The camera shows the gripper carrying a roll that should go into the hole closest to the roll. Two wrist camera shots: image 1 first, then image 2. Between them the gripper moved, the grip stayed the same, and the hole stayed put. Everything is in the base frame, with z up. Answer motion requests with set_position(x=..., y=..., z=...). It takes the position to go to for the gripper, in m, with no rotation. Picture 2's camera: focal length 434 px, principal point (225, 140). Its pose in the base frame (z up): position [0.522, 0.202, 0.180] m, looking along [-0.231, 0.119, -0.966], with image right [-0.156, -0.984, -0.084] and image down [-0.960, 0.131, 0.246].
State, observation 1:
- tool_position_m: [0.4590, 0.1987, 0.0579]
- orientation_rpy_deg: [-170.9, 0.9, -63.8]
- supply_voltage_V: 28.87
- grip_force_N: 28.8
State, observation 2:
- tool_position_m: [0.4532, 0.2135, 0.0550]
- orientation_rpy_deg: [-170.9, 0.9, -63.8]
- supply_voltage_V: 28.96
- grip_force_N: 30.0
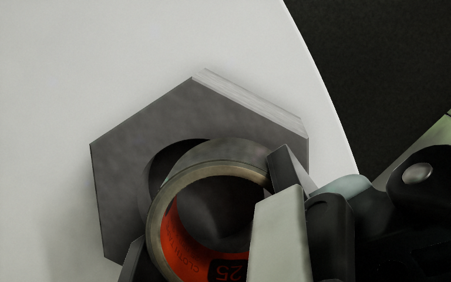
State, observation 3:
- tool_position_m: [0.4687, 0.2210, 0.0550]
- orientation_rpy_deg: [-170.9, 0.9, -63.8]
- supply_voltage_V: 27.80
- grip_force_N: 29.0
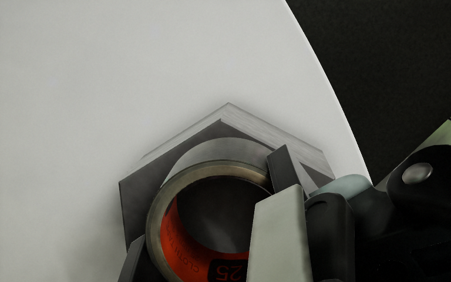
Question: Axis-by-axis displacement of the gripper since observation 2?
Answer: [0.0155, 0.0075, 0.0000]
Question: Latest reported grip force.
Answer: 29.0 N
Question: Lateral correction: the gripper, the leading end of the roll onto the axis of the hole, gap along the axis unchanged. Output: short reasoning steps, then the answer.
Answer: Now at [0.4687, 0.2210, 0.0550]
Move by [-0.0169, 0.0045, 0.0000]
x: 0.4687 - 0.0169 = 0.4518
y: 0.2210 + 0.0045 = 0.2255
z: 0.0550 + 0.0000 = 0.0550
=> set_position(x=0.4518, y=0.2255, z=0.0550)
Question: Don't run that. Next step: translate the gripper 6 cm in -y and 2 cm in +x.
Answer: set_position(x=0.4887, y=0.1610, z=0.0550)
